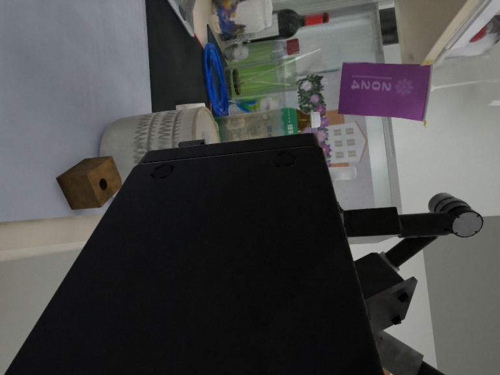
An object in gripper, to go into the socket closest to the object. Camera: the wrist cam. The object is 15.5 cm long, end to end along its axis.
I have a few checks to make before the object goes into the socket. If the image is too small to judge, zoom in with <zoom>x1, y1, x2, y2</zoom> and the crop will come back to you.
<zoom>80, 140, 180, 240</zoom>
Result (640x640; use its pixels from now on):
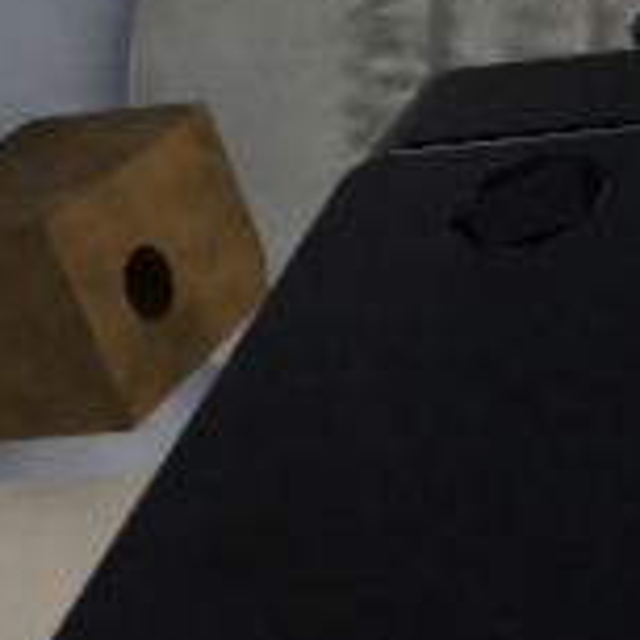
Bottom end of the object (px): (283, 271)
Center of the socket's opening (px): (149, 283)
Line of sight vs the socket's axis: 55 deg
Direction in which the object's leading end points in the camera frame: [-0.98, 0.03, 0.20]
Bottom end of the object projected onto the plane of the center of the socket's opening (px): (165, 282)
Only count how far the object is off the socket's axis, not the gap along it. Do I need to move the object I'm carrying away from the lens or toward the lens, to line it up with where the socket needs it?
I need to move it toward the lens.
